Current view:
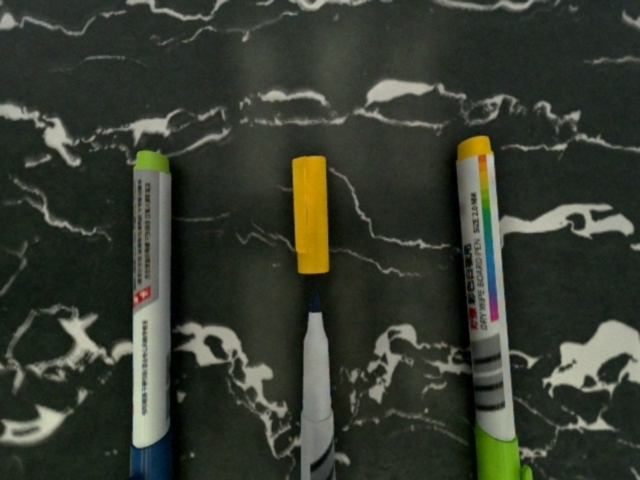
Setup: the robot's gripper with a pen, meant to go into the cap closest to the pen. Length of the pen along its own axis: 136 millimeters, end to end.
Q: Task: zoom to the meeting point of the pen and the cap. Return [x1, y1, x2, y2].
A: [220, 240, 360, 380]
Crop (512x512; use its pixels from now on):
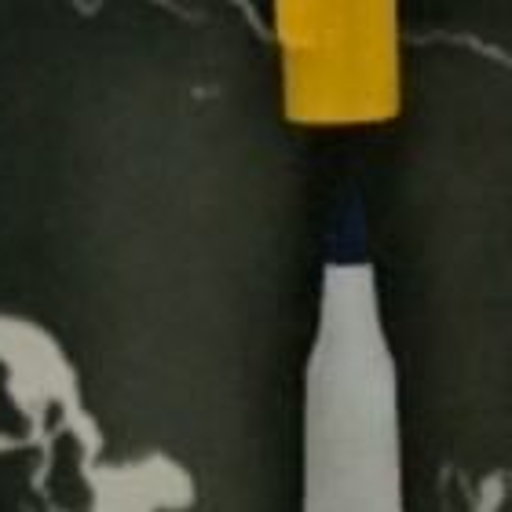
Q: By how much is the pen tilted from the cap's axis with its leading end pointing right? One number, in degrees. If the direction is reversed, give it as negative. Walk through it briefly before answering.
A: Leading end at (347, 182)
20 mm back along its center line: (351, 409)
If it were straight, that would be at (355, 392)
The difference has a component of 5.2 px left
At about 10.74 px/mm, that's 5.2 / 10.74 = 0.5 mm
Its rear end leans asin(0.5 / 20) = 1° that way, so its leading end points right
=> 1
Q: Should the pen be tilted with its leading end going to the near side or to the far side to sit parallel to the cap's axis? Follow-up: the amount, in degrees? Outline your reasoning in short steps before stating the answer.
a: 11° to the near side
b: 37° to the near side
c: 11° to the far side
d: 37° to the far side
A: Leading end at (347, 182)
20 mm back along its center line: (351, 409)
If it were straight, that would be at (355, 392)
The difference has a component of 20.8 px to the near side
At about 5.49 px/mm, that's 20.8 / 5.49 = 3.8 mm
Its rear end leans asin(3.8 / 20) = 11° that way, so its leading end points to the far side
=> a
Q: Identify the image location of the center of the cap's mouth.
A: (342, 115)
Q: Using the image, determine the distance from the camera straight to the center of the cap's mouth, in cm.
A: 7.2 cm
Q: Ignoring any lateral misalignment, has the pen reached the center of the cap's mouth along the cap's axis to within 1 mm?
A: no
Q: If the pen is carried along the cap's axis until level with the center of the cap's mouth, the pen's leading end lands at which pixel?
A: (344, 115)
